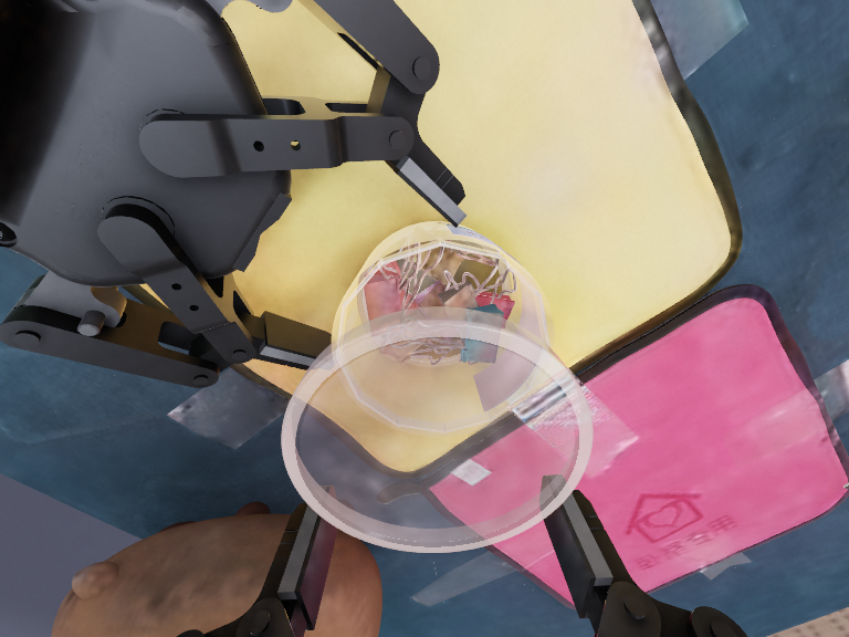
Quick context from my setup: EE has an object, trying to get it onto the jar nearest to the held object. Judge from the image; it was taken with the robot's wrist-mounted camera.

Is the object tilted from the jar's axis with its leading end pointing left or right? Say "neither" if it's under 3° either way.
neither
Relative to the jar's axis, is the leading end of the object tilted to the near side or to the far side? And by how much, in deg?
0°
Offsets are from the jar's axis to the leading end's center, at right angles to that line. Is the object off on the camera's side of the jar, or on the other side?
the other side
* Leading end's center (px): (436,438)
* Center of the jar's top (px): (443,351)
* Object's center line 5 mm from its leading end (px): (436,449)
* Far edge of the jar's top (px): (452,431)
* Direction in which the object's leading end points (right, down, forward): [-0.01, -0.41, 0.91]
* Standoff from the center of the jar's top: 33.1 mm
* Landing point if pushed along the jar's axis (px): (431,382)
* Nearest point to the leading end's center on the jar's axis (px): (452,400)
